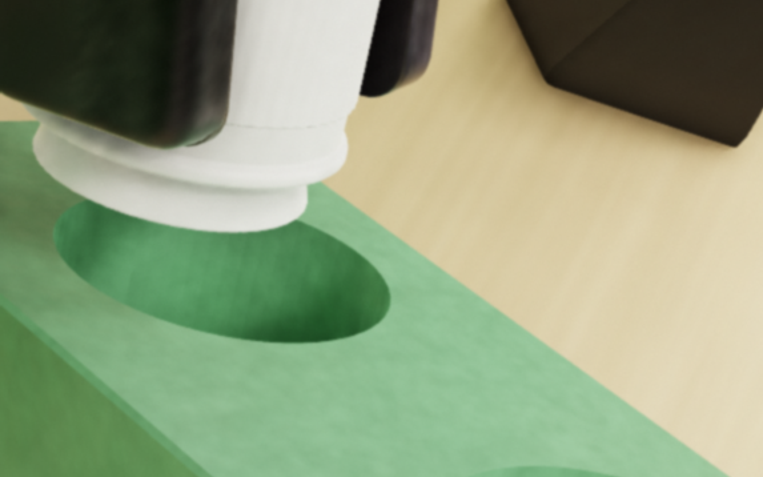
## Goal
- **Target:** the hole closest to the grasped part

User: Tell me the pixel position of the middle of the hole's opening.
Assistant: (226, 263)
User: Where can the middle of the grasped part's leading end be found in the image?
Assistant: (172, 172)
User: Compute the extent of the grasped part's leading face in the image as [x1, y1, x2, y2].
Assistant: [33, 116, 306, 233]
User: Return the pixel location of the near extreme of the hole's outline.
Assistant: (214, 334)
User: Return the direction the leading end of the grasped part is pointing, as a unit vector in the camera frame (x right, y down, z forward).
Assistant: [-0.32, 0.85, 0.42]
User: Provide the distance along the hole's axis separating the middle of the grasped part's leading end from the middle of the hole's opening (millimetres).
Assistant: 11.3 mm
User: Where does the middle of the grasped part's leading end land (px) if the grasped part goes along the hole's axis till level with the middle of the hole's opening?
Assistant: (152, 277)
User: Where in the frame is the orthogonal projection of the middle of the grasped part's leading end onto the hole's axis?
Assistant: (248, 162)
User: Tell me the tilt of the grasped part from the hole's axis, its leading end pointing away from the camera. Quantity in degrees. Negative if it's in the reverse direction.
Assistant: 0
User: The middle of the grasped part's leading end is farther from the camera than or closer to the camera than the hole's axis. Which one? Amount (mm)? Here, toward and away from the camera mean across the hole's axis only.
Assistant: closer, 7.2 mm
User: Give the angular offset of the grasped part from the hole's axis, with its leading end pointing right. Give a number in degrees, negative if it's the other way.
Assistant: 0
